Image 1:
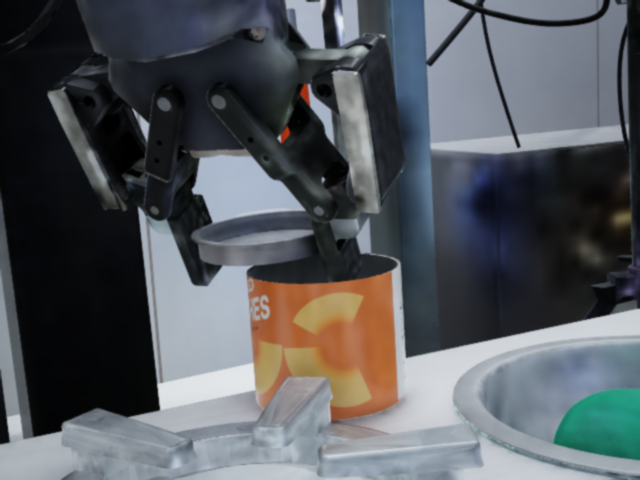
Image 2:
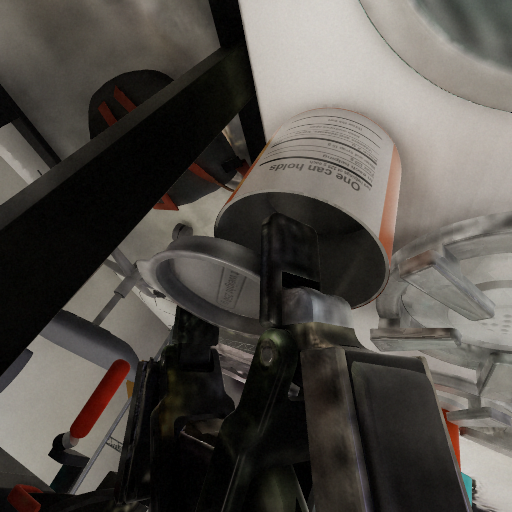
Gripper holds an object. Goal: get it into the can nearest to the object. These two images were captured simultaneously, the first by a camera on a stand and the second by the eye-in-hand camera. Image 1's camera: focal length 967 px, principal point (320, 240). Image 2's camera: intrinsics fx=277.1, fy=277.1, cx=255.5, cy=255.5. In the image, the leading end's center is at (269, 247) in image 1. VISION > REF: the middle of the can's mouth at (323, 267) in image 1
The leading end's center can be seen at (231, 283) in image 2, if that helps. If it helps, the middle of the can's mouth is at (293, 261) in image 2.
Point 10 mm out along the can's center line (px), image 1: (321, 244)
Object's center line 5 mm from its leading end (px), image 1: (267, 236)
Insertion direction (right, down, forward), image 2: [0.37, -0.73, 0.58]
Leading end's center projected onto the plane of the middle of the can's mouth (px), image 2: (237, 271)
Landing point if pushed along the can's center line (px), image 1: (270, 262)

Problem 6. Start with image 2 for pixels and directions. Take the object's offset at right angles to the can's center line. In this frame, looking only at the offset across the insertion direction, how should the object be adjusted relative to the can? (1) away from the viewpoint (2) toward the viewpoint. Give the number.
2

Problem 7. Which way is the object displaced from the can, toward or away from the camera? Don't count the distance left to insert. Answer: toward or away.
away

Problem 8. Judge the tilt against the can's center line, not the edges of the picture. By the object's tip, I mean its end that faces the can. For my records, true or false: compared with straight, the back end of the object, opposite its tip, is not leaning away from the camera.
False

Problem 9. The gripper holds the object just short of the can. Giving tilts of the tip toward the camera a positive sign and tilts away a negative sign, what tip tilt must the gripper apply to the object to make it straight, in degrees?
-3°

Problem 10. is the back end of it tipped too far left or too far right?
right

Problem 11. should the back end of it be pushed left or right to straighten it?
left

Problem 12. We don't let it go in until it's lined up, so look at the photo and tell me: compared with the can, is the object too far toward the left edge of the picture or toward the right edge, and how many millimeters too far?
Toward the left edge, 18 mm
